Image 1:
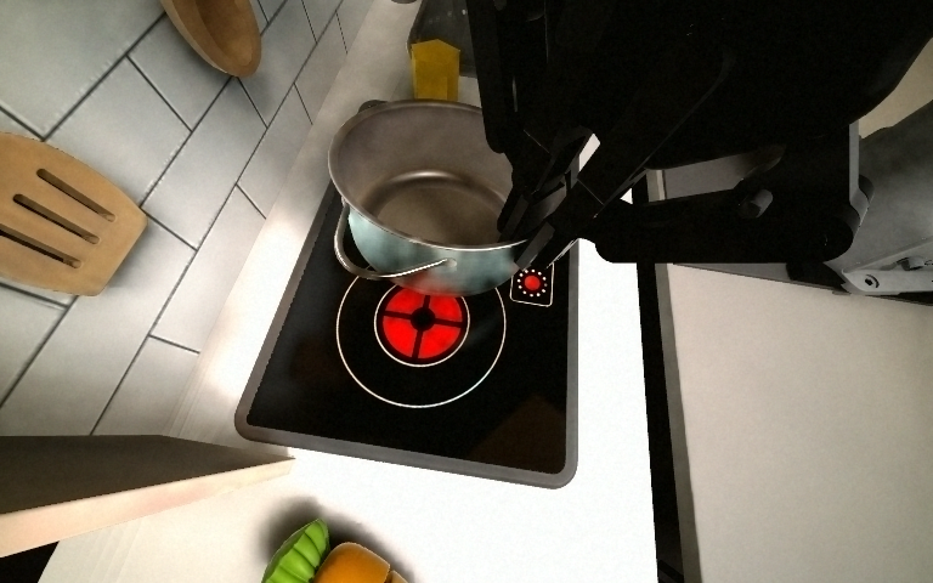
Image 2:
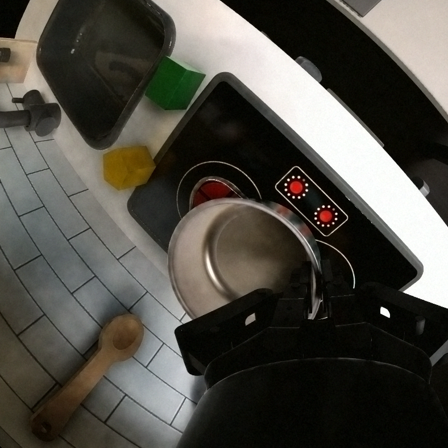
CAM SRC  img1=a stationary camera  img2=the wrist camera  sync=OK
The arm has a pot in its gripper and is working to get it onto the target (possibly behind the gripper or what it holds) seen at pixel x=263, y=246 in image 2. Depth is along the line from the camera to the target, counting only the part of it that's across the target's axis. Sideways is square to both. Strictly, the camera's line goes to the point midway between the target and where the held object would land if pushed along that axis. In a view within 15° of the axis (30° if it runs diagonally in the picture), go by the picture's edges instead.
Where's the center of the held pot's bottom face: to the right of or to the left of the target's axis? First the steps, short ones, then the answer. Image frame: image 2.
Leading end at (259,259), target at (263,246)
Gap along the axis ≈ 21.3 mm
Pushed straight on, it lands at (264,247)
Its miss has a component of 1.8 px to the right
Scale that way ≈ 1.04 px/mm
Offset = 1.8 / 1.04 = 1.7 mm
=> Right

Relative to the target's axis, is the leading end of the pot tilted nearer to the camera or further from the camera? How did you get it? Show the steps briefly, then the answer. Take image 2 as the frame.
Leading end at (259,259)
50 mm back along its center line: (237,280)
If it were straight, that would be at (243,292)
The difference has a component of 7.6 px nearer to the camera
At about 1.0 px/mm, that's 7.6 / 1.0 = 7.6 mm
Its tail end leans asin(7.6 / 50) = 9° that way, so its leading end points further from the camera
=> Further

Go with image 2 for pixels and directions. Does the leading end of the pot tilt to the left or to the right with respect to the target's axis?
Right

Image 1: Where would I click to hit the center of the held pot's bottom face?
(442,231)

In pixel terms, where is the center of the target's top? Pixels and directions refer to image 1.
(444,246)

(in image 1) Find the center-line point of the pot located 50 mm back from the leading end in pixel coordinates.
(453,164)

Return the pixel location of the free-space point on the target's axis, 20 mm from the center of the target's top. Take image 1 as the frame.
(444,230)

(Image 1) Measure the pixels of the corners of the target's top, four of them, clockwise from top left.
(369,103), (571,134), (565,476), (242,425)

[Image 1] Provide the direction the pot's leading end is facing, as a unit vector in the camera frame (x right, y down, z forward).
[-0.17, 0.55, 0.82]

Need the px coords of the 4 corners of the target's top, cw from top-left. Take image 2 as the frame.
(222,77), (420,273), (294,353), (129,208)

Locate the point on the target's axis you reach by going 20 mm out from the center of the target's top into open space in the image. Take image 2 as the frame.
(258,256)

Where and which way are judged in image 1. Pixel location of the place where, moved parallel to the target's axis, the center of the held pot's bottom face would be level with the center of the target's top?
(443,248)
